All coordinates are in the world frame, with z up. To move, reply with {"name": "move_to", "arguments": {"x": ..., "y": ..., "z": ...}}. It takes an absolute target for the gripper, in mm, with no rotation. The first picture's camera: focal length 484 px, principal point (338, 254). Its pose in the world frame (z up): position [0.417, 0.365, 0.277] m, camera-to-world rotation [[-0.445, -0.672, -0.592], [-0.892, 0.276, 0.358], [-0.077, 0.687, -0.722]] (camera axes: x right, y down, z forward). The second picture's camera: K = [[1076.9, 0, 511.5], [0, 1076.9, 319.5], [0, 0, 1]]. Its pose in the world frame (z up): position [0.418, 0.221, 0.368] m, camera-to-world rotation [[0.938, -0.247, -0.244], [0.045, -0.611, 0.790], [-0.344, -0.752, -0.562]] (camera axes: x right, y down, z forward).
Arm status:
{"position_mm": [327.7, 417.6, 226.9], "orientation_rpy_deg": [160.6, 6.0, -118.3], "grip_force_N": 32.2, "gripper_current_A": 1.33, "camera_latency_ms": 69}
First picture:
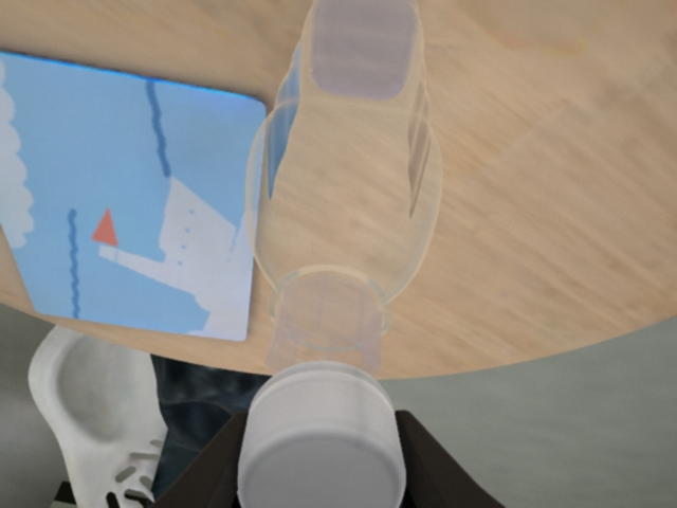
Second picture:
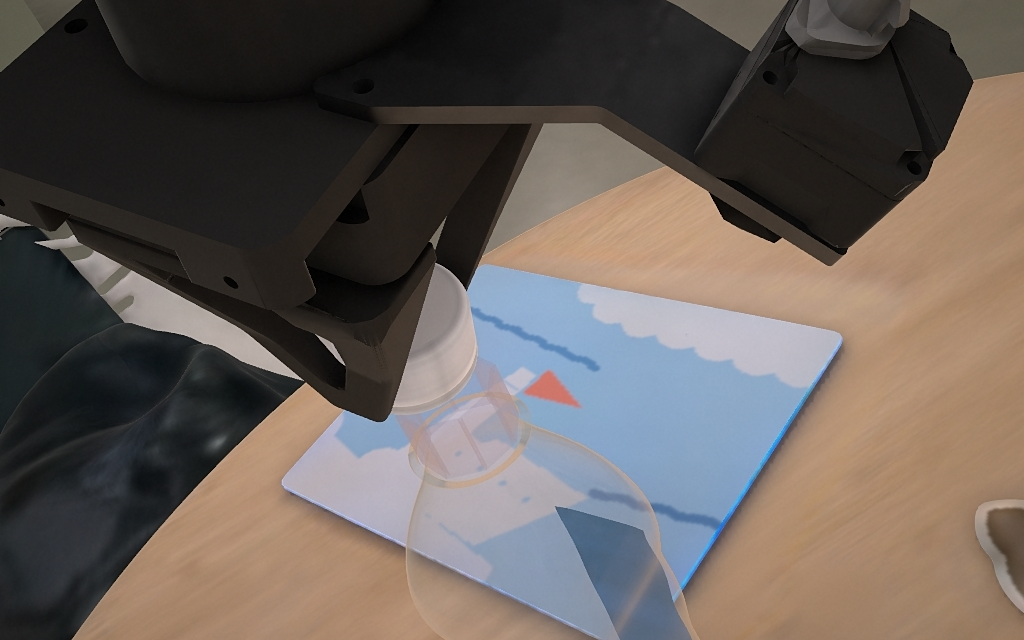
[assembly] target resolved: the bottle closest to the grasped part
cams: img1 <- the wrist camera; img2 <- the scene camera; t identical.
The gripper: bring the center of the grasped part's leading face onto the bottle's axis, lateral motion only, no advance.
{"name": "move_to", "arguments": {"x": 332.8, "y": 415.9, "z": 226.9}}
